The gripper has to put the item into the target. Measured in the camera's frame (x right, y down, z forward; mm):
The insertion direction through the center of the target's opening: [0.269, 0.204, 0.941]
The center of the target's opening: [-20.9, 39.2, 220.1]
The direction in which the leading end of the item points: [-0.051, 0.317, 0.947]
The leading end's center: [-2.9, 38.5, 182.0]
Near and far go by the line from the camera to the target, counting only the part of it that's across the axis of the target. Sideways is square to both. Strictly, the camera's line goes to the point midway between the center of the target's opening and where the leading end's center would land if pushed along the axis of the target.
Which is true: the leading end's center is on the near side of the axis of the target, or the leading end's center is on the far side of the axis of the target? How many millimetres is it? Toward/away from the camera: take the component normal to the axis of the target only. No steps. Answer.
near side, 28 mm
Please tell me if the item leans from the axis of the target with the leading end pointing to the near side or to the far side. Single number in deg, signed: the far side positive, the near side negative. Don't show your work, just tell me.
+18
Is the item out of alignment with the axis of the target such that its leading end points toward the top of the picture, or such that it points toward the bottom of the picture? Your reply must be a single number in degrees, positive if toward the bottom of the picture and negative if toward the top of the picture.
+8
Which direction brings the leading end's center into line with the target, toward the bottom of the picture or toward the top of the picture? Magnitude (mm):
up, 5 mm
